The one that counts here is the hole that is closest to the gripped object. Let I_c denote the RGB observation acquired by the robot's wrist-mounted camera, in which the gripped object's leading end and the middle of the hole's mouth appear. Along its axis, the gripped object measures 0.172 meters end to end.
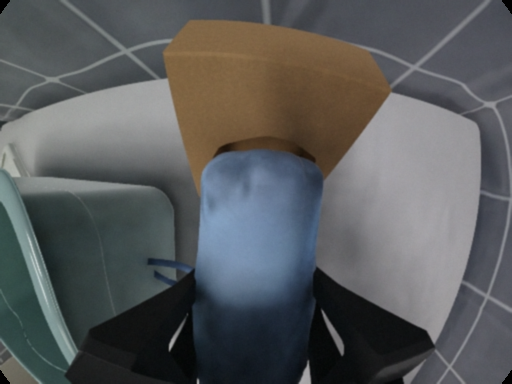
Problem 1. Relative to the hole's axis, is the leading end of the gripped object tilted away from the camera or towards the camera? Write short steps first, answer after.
If it were straight, the gripped object would be seen about 56° from end-on
It's seen about 75° from end-on
Its tail end leans 75 - 56 = 19° away from the camera, so its leading end points towards the camera
So: Towards
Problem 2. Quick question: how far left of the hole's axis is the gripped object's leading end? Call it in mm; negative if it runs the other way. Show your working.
Leading end at (262, 158), hole at (263, 167)
Gap along the axis ≈ 6.6 mm
Pushed straight in, it lands at (263, 147)
Its miss has a component of 1.3 px left
Scale that way ≈ 1.92 px/mm
Offset = 1.3 / 1.92 = 0.7 mm
So: +0.7
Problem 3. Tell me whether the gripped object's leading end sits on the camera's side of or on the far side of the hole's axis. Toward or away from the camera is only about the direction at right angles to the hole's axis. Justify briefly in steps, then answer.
Leading end at (262, 158), hole at (263, 167)
Gap along the axis ≈ 6.6 mm
Pushed straight in, it lands at (263, 147)
Its miss has a component of 19.6 px towards the camera
Scale that way ≈ 1.08 px/mm
Offset = 19.6 / 1.08 = 18.1 mm
So: Camera's side
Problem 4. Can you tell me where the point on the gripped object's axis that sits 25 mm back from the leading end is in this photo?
(260, 212)
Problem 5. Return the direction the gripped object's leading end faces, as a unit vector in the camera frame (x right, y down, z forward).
[0.05, -0.99, 0.11]
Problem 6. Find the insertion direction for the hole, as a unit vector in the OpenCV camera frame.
[0.06, -0.90, 0.43]
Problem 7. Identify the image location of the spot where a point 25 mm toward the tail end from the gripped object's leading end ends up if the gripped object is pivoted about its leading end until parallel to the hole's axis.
(259, 208)
